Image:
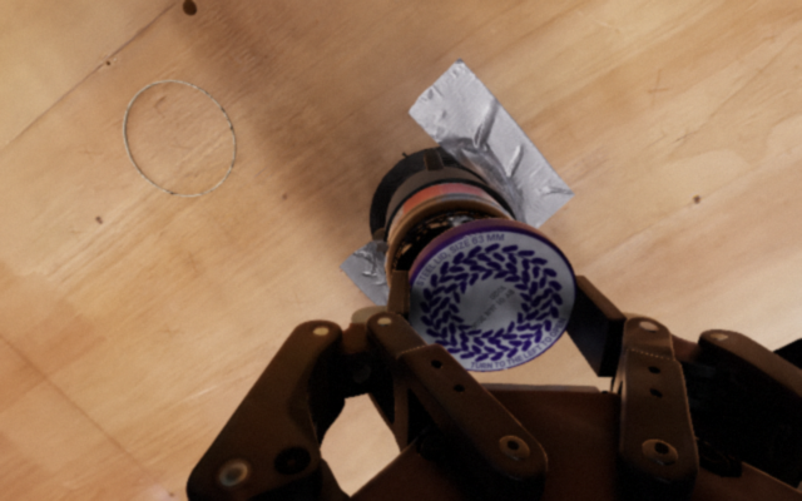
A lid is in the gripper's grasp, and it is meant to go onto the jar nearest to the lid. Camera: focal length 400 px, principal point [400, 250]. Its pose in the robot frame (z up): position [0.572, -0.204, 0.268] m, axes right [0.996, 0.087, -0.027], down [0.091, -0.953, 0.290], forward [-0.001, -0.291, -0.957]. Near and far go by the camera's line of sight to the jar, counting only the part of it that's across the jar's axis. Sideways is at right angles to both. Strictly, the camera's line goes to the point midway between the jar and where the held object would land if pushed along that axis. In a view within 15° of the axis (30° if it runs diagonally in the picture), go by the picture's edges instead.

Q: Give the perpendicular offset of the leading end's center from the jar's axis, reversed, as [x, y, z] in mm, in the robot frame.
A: [-8.1, -1.4, 0.0]
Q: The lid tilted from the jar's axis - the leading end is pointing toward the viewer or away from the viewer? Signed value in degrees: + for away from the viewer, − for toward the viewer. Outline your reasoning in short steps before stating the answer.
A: If it were straight, the lid would be seen about 25° from end-on
It's seen about 34° from end-on
Its tail end leans 34 - 25 = 9° away from the viewer, so its leading end points toward the viewer
Final answer: -9
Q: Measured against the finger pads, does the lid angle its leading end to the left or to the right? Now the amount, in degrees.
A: 1 degree left
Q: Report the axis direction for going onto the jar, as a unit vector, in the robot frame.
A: [0.00, 0.00, -1.00]
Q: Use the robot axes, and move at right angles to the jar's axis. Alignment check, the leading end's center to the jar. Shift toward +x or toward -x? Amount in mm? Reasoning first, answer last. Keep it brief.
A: Move to the right ≈ -7.9 mm, along [0.89, 0.46, 0.00]
Move away from the viewer ≈ -2.5 mm, along [0.46, -0.89, 0.00]
x: -7.9 × 0.89 + -2.5 × 0.46 = -8.2 mm
Final answer: 8.2 mm -x
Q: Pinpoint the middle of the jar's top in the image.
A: [463, 289]
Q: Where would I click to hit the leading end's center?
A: [486, 293]
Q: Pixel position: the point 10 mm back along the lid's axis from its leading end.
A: [490, 307]
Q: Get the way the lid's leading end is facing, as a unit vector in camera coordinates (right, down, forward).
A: [0.01, -0.44, 0.90]
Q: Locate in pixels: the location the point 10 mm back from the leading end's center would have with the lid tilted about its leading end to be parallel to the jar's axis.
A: [490, 303]
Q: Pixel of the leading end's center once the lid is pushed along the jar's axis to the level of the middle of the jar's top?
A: [483, 288]
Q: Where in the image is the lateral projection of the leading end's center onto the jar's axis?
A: [465, 294]
